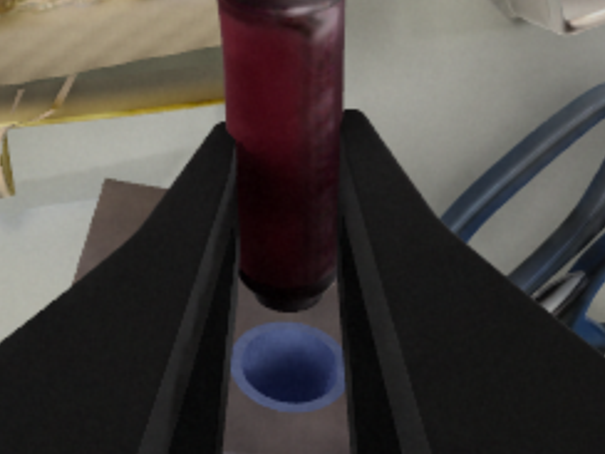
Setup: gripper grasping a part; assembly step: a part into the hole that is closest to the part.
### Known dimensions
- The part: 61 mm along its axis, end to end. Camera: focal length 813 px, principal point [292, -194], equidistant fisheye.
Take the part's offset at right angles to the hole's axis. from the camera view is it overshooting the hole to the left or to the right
to the left

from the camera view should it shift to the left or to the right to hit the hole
to the right

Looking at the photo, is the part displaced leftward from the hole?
Yes

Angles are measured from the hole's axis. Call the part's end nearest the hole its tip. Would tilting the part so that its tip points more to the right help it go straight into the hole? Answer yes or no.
no

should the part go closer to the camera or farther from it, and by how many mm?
farther from the camera, 2 mm

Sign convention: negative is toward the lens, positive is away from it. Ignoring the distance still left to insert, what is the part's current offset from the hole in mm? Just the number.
-2
